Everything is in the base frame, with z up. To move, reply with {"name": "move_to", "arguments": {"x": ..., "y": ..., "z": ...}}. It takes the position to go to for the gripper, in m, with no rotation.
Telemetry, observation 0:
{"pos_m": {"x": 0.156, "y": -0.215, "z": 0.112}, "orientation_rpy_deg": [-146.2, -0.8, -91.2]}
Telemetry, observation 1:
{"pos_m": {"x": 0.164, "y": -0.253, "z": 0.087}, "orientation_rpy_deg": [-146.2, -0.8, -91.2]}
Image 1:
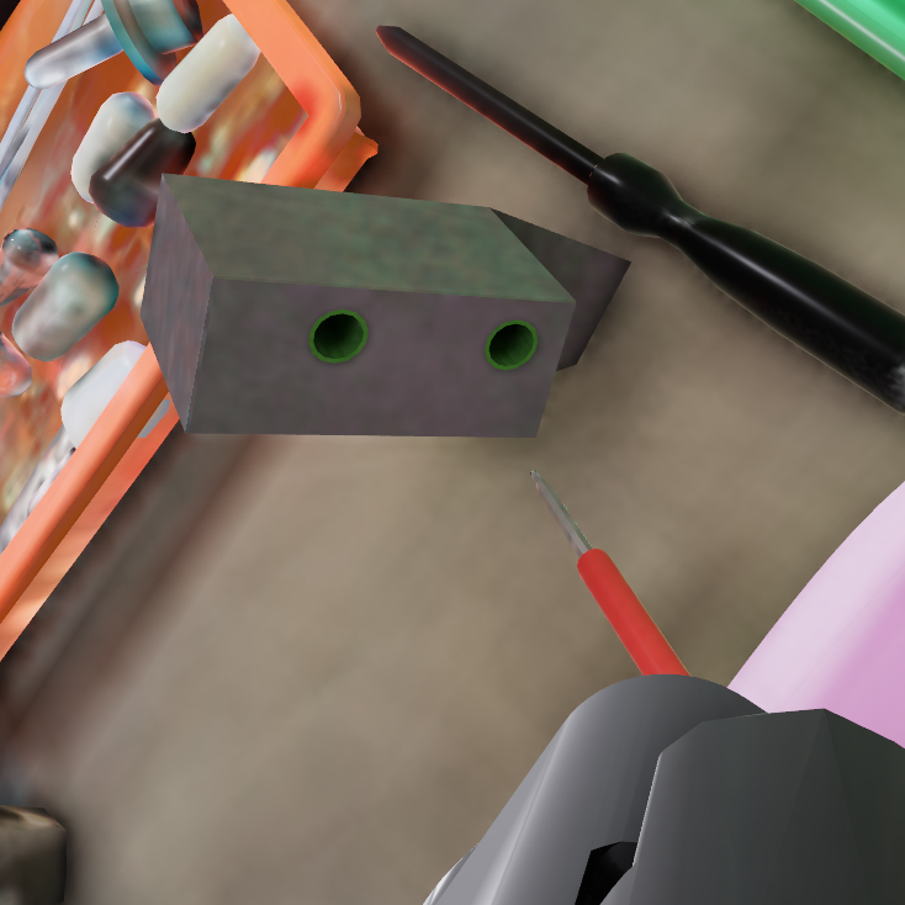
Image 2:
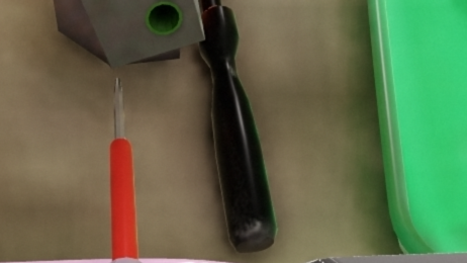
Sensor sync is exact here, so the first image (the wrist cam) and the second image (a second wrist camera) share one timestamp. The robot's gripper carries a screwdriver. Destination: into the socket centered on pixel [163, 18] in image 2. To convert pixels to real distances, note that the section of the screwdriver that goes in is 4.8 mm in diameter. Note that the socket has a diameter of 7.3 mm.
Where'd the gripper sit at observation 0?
{"x": 0.156, "y": -0.215, "z": 0.112}
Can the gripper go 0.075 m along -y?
{"name": "move_to", "arguments": {"x": 0.164, "y": -0.328, "z": 0.087}}
